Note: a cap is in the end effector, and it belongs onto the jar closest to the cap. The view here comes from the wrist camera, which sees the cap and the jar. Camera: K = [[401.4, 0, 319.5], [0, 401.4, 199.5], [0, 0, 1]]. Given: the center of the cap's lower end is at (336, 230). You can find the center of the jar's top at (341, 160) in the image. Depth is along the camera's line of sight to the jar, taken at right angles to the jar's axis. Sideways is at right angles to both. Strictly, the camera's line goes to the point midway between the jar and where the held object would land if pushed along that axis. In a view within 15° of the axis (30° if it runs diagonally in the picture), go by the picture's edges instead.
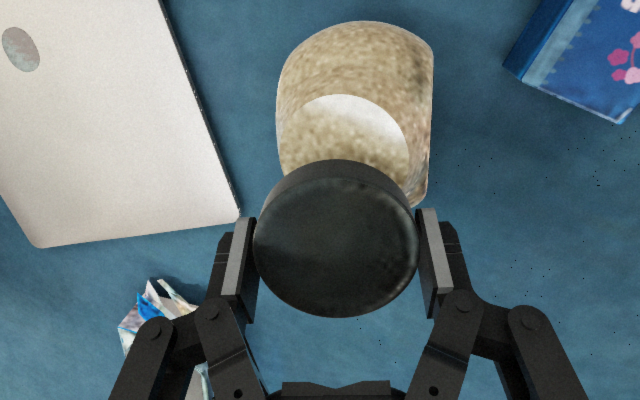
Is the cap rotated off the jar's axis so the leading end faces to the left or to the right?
Left
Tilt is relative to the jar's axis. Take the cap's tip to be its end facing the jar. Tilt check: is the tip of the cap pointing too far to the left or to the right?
left
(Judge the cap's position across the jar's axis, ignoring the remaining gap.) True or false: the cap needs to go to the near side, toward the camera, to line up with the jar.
True
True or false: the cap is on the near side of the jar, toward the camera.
False
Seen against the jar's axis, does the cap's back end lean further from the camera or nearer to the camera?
Nearer
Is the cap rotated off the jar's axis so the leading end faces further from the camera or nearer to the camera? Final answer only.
Further
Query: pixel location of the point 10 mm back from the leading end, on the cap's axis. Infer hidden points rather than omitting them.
(335, 243)
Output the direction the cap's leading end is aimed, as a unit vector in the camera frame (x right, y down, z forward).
[0.05, -0.45, 0.89]
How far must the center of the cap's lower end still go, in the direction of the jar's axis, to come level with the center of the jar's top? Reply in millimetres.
8 mm
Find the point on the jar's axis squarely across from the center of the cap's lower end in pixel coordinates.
(337, 167)
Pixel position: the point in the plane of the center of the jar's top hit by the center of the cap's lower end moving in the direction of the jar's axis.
(339, 221)
